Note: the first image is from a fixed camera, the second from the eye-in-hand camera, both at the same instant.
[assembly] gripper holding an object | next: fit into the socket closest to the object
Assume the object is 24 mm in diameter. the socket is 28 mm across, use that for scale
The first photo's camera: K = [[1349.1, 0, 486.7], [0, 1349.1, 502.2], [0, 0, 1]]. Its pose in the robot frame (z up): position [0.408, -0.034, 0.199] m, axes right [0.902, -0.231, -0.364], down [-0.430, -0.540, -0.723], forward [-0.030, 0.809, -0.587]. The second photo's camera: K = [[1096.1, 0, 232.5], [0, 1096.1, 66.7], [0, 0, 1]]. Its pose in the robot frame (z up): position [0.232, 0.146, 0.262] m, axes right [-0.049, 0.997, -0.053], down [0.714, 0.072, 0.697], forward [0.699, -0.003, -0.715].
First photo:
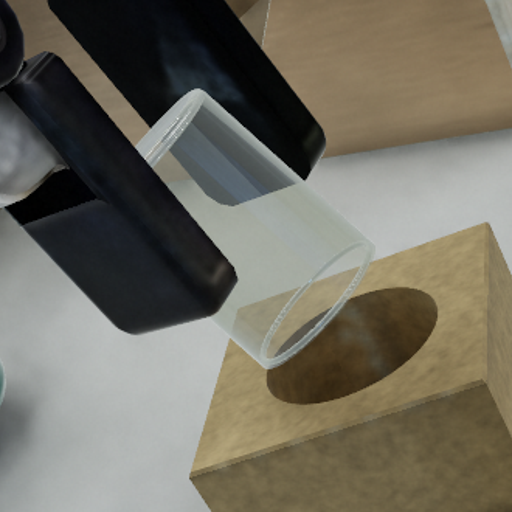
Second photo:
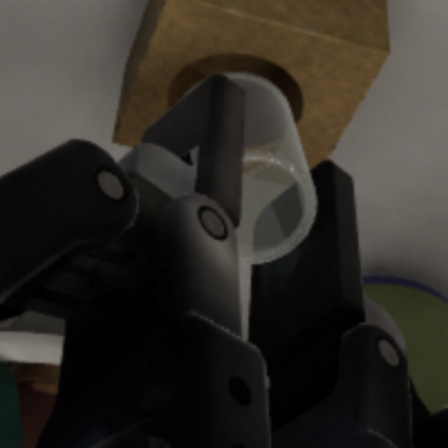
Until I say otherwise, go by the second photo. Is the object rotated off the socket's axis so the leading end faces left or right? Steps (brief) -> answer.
Leading end at [232, 126]
30 mm back along its center line: [251, 205]
If it were straight, that would be at [223, 250]
The difference has a component of 24.2 px right
At about 5.67 px/mm, that's 24.2 / 5.67 = 4.3 mm
Its rear end leans asin(4.3 / 30) = 8° that way, so its leading end points left
So: left
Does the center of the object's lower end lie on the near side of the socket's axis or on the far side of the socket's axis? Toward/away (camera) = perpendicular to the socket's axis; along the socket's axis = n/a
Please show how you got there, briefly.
The second photo: leading end at [232, 126], socket at [235, 102]
The first photo: leading end at [317, 304], socket at [351, 343]
Let g be the gap along the axis, d the offset away from the second photo's camera, and s the offset to the right in the second photo
s ≈ -0.2 mm
In the second photo it looks 4.7 mm out along the axis: 0.72 g + 0.69 d = 4.7
In the first photo it looks -1.6 mm across the axis (right is positive): 1.0 d + 0.08 s = -1.6
Solving: g = 8.0 mm, d = -1.6 mm
So: near side
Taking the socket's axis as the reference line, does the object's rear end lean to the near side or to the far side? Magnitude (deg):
21 degrees to the near side
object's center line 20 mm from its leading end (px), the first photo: [211, 210]
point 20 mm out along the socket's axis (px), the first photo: [290, 230]
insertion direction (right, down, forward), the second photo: [0.05, -0.70, 0.72]
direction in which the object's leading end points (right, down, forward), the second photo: [-0.11, -0.41, 0.91]
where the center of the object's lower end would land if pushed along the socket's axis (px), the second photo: [234, 97]
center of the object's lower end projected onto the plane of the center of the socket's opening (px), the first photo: [341, 348]
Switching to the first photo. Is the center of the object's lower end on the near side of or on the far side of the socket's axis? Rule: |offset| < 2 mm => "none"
none
